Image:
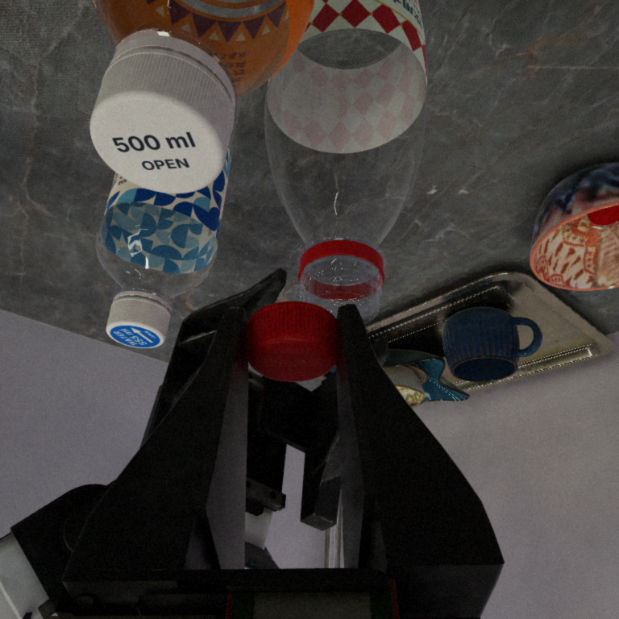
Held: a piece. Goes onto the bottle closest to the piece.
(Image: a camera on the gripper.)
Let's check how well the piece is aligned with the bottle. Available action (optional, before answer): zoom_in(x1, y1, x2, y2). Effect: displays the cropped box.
zoom_in(170, 190, 420, 440)
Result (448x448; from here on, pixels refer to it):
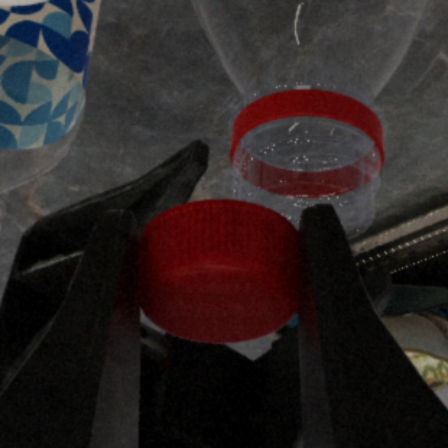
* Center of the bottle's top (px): [305, 215]
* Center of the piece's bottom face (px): [220, 246]
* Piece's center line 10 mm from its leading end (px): [220, 295]
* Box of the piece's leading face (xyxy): [139, 198, 301, 288]
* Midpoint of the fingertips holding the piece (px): [222, 267]
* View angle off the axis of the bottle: 60°
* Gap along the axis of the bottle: 5.6 mm
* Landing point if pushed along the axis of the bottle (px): [222, 219]
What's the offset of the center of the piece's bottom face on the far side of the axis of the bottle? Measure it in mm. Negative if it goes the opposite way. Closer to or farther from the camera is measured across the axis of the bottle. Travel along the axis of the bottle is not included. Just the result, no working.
+2.9
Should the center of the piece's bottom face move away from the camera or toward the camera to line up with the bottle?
Toward
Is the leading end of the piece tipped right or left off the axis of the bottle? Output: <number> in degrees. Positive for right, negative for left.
-3
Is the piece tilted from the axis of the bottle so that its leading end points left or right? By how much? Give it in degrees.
3° left
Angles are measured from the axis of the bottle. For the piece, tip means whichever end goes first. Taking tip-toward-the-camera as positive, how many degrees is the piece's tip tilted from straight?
-6 degrees
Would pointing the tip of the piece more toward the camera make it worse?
No
